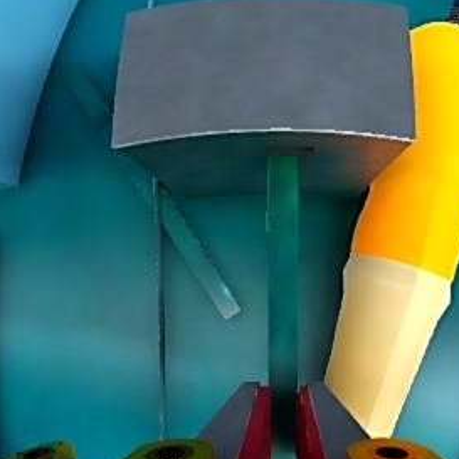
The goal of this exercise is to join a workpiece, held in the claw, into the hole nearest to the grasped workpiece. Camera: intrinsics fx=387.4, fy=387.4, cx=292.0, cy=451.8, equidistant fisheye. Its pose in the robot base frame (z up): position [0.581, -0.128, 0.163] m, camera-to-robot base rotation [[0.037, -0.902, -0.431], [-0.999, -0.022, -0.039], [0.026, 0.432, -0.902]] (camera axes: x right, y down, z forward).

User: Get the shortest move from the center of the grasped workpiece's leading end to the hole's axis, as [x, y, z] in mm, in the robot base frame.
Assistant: [0.1, -1.8, 3.6]
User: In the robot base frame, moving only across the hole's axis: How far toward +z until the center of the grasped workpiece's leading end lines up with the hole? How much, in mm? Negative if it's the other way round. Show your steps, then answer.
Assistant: Move to the right ≈ 1.8 mm, along [0.03, -1.00, 0.01]
Move away from the viewer ≈ -3.6 mm, along [0.00, -0.01, -1.00]
z: 1.8 × 0.01 + -3.6 × -1.0 = 3.6 mm
=> +3.6
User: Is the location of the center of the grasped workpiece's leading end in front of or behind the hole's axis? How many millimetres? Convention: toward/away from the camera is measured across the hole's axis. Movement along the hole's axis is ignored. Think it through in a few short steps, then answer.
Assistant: Leading end at (282, 156), hole at (289, 150)
Gap along the axis ≈ 0.6 mm
Pushed straight in, it lands at (282, 154)
Its miss has a component of 4.0 px away from the viewer
Scale that way ≈ 1.11 px/mm
Offset = 4.0 / 1.11 = 3.6 mm
=> 3.6 mm behind
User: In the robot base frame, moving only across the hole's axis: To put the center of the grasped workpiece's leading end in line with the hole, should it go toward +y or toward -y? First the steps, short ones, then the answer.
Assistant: Move to the right ≈ 1.8 mm, along [0.03, -1.00, 0.01]
Move away from the viewer ≈ -3.6 mm, along [0.00, -0.01, -1.00]
y: 1.8 × -1.0 + -3.6 × -0.01 = -1.8 mm
=> -y
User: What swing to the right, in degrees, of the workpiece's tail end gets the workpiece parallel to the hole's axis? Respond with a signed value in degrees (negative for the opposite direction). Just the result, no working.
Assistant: 0
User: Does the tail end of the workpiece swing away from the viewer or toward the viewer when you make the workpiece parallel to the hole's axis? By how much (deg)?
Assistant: 5° away
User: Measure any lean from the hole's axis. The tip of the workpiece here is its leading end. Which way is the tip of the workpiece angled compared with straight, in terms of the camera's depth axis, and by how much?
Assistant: Away from the camera, 5°
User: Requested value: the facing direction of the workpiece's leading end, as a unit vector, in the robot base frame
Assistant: [1.00, 0.04, -0.08]
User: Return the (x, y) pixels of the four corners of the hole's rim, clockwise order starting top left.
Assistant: (263, 146), (316, 147), (314, 154), (264, 154)
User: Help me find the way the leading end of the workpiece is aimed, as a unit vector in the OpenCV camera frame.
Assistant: [0.00, -0.93, -0.36]
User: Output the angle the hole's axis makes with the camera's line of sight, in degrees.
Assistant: 71
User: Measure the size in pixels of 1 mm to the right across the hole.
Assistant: 3.9
